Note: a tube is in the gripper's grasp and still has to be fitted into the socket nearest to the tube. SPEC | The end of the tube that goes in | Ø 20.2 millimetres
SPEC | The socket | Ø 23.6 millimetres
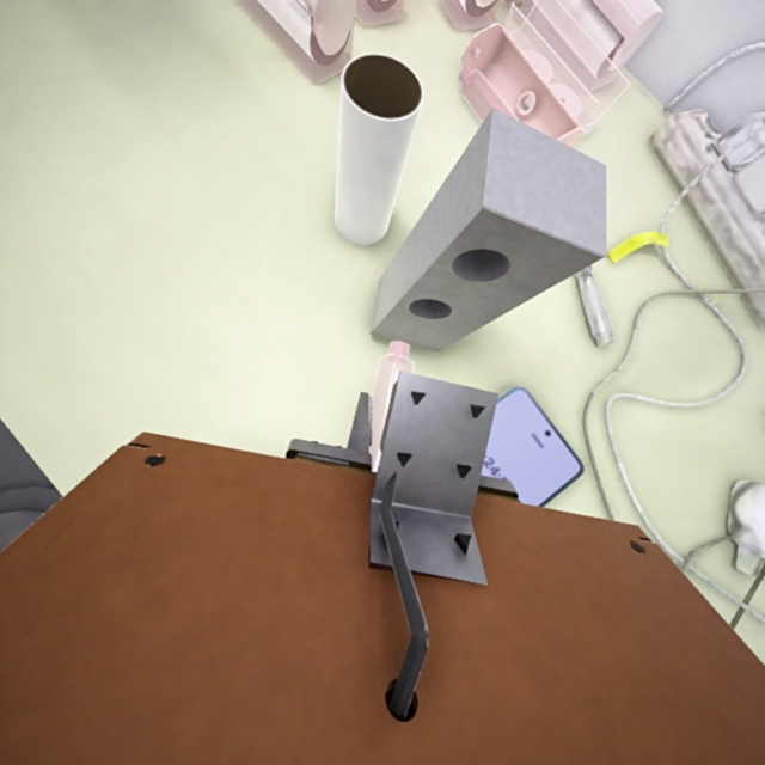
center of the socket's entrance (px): [430, 309]
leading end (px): [400, 344]
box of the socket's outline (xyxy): [408, 298, 451, 319]
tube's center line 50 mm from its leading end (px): [383, 434]
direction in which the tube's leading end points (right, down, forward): [0.19, -0.96, 0.21]
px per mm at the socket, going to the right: 1.8
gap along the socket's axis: 20.7 mm
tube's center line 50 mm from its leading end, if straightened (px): [386, 435]
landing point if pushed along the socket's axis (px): [405, 310]
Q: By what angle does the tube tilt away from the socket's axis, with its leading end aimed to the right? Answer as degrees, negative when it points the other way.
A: +2
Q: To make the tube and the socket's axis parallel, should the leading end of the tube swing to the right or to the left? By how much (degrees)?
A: left, 2°
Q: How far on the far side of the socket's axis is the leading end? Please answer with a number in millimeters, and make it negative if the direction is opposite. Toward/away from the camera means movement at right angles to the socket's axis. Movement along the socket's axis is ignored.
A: +4.4
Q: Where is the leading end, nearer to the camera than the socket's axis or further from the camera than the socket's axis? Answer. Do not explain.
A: further
